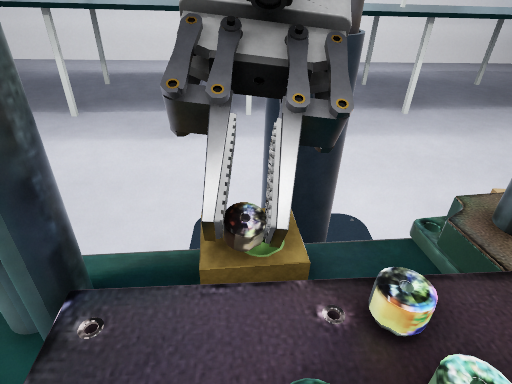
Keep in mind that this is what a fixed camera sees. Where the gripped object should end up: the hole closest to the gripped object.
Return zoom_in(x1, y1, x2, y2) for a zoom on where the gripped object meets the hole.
zoom_in(170, 170, 320, 320)
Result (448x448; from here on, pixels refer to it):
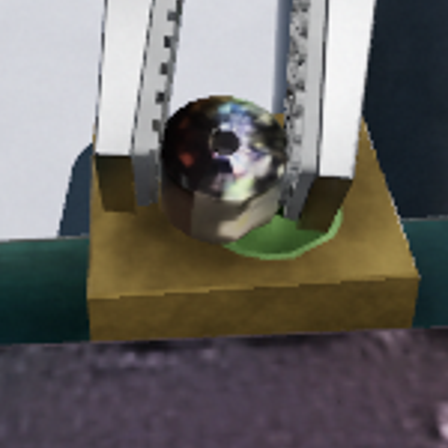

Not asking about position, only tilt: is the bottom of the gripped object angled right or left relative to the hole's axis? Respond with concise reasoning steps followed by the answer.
Bottom at (216, 206)
10 mm back along its center line: (221, 169)
If it were straight, that would be at (217, 155)
The difference has a component of 5.0 px right
At about 6.72 px/mm, that's 5.0 / 6.72 = 0.7 mm
Its rear end leans asin(0.7 / 10) = 4° that way, so its bottom points left
=> left

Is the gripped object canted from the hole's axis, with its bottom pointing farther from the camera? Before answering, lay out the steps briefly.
Bottom at (216, 206)
10 mm back along its center line: (221, 169)
If it were straight, that would be at (217, 155)
The difference has a component of 11.3 px closer to the camera
At about 4.19 px/mm, that's 11.3 / 4.19 = 2.7 mm
Its rear end leans asin(2.7 / 10) = 16° that way, so its bottom points farther from the camera
=> yes

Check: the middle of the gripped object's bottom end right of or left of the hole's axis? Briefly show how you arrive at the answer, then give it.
Bottom at (216, 206), hole at (270, 208)
Gap along the axis ≈ 4.0 mm
Pushed straight in, it lands at (216, 226)
Its miss has a component of 53.0 px left
Scale that way ≈ 6.26 px/mm
Offset = 53.0 / 6.26 = 8.5 mm
=> left

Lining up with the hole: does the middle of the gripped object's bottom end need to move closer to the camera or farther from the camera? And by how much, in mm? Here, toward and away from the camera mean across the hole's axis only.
farther, 4.5 mm

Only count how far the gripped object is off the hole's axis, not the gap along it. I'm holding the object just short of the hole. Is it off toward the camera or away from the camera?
It's off toward the camera.

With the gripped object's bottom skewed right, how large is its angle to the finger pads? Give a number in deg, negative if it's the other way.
0

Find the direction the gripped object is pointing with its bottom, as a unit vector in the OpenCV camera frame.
[-0.10, 0.66, 0.74]

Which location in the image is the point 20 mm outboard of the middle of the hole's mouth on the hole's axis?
(275, 107)

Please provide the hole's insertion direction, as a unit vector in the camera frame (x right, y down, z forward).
[-0.03, 0.84, 0.54]
